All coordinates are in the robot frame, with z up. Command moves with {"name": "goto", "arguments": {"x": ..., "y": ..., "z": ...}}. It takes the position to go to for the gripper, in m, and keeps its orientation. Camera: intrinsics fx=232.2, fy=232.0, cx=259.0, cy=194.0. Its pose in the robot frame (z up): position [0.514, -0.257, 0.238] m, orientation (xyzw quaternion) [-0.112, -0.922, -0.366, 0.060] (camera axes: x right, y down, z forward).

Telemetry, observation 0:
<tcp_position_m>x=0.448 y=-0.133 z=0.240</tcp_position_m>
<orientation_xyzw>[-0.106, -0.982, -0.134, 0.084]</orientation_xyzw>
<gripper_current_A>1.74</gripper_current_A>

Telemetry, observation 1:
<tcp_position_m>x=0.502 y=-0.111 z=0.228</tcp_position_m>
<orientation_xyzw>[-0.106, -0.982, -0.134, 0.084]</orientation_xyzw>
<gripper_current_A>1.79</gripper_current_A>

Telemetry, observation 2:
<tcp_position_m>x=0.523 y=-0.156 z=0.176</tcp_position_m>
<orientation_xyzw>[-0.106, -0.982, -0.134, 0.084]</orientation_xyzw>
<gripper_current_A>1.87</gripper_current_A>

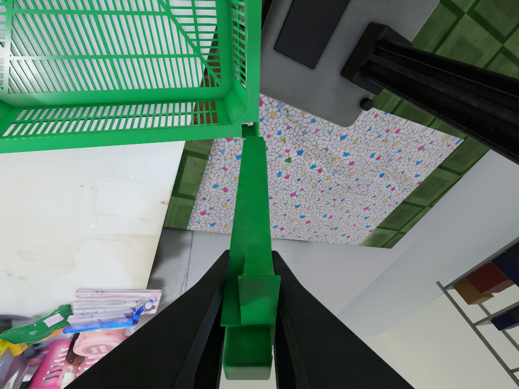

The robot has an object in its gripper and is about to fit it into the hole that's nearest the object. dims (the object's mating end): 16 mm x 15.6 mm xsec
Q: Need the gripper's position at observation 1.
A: x=0.502 y=-0.111 z=0.228
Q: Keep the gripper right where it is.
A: {"name": "goto", "arguments": {"x": 0.523, "y": -0.156, "z": 0.176}}
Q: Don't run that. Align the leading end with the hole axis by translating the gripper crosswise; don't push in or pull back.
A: {"name": "goto", "arguments": {"x": 0.523, "y": -0.157, "z": 0.176}}
